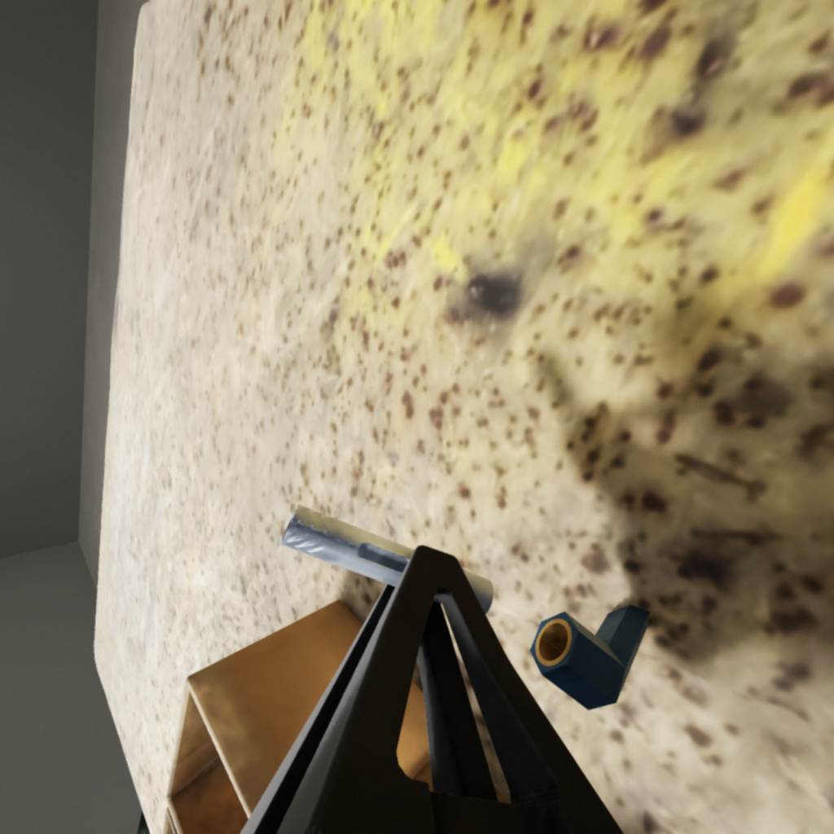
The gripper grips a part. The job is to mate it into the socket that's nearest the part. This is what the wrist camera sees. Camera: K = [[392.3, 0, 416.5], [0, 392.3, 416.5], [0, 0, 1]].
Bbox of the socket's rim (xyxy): [538, 623, 567, 660]
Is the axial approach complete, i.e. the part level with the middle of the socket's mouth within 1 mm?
No
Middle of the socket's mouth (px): x=552, y=641
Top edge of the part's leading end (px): x=489, y=579
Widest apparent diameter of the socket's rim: 39 px
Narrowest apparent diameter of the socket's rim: 27 px
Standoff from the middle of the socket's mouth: 30.4 mm
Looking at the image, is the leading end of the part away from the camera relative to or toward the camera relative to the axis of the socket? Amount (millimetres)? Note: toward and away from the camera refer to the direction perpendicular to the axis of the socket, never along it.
0.7 mm away
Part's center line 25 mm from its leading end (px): x=418, y=573
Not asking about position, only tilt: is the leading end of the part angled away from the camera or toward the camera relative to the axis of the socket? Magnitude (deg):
3 deg away
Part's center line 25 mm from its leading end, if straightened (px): x=426, y=554
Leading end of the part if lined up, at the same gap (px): x=488, y=591
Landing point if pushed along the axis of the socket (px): x=547, y=647
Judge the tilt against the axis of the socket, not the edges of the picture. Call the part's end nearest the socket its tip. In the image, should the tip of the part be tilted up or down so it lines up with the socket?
down
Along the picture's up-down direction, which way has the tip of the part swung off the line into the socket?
Upward
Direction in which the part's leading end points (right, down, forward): [0.88, 0.42, 0.22]
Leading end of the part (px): x=482, y=597
